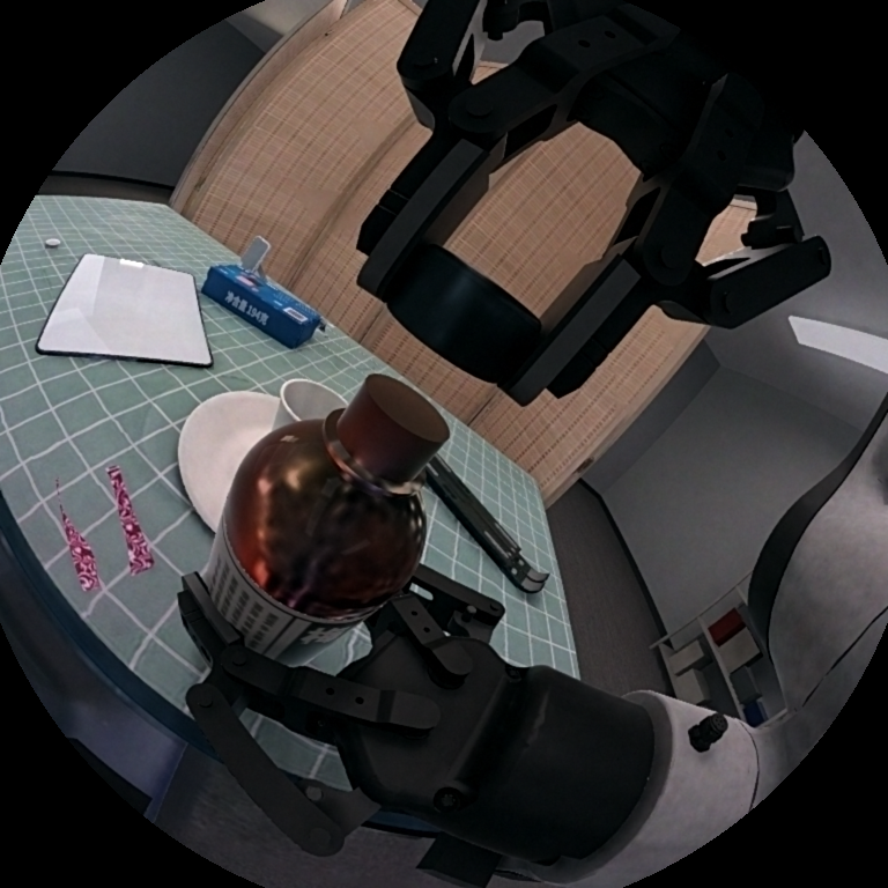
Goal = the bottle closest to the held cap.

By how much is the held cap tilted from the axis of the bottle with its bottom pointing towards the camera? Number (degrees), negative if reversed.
-3.2

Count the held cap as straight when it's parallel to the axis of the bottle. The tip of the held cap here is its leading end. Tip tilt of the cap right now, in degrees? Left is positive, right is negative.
-1.6°

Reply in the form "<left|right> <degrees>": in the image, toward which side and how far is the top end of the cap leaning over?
left 1.6

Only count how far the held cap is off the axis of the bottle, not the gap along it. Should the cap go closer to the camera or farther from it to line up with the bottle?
Farther

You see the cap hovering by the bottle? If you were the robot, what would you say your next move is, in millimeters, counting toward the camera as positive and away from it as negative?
-1.6 mm
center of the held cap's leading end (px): (444, 339)
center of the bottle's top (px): (409, 405)
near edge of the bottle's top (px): (397, 423)
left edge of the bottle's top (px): (368, 374)
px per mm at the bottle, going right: 4.1
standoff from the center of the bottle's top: 18.1 mm
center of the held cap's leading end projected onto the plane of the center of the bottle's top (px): (398, 400)
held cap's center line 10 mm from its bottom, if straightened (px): (472, 304)
